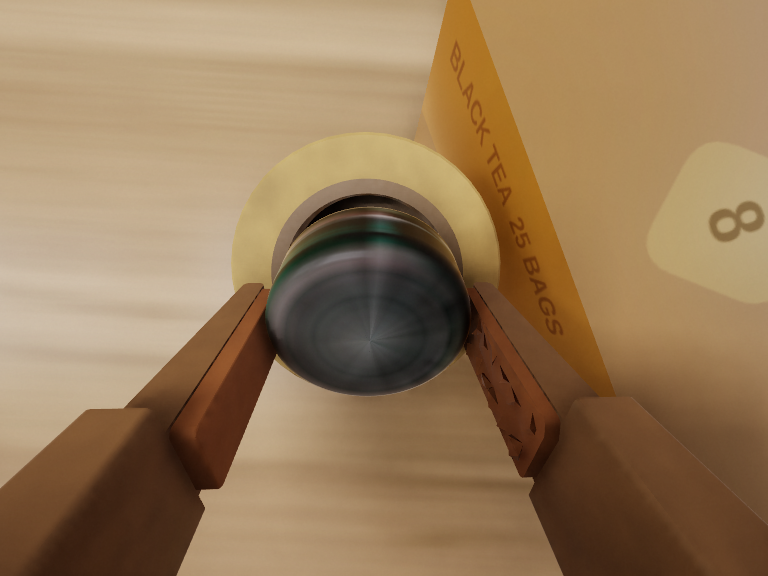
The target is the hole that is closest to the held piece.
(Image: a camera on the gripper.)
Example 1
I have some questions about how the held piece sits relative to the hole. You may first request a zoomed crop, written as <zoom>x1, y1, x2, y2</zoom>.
<zoom>170, 60, 510, 400</zoom>
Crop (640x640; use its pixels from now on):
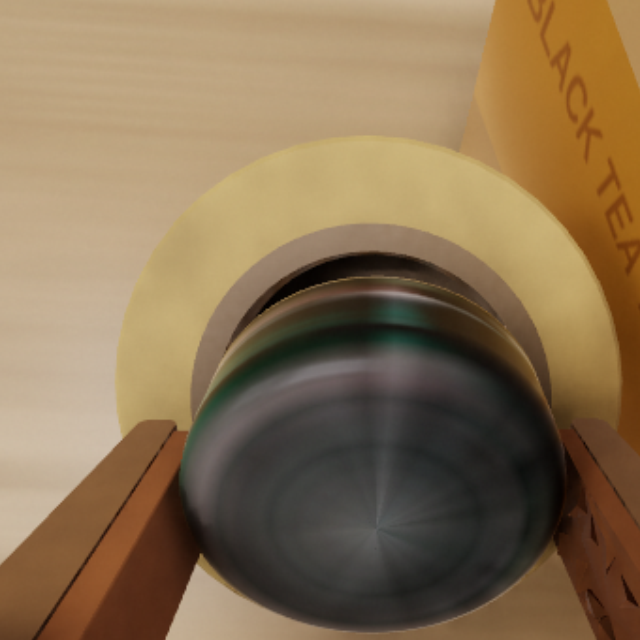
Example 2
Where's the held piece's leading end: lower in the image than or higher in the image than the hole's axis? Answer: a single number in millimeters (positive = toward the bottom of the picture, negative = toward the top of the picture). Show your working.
Leading end at (377, 434), hole at (373, 414)
Gap along the axis ≈ 8.9 mm
Pushed straight in, it lands at (378, 417)
Its miss has a component of 3.3 px toward the bottom of the picture
Scale that way ≈ 6.85 px/mm
Offset = 3.3 / 6.85 = 0.5 mm
Final answer: 0.5
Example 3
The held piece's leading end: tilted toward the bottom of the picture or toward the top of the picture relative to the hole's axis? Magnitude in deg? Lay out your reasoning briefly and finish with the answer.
Leading end at (377, 434)
10 mm back along its center line: (378, 486)
If it were straight, that would be at (377, 459)
The difference has a component of 28.9 px toward the bottom of the picture
At about 8.56 px/mm, that's 28.9 / 8.56 = 3.4 mm
Its back end leans asin(3.4 / 10) = 20° that way, so its leading end points toward the top of the picture
Final answer: Up, 20°
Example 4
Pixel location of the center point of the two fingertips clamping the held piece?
(377, 470)
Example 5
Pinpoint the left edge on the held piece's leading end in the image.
(212, 436)
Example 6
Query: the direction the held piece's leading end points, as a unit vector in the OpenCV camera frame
[-0.04, -0.57, 0.82]
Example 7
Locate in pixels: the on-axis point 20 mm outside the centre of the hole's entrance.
(371, 458)
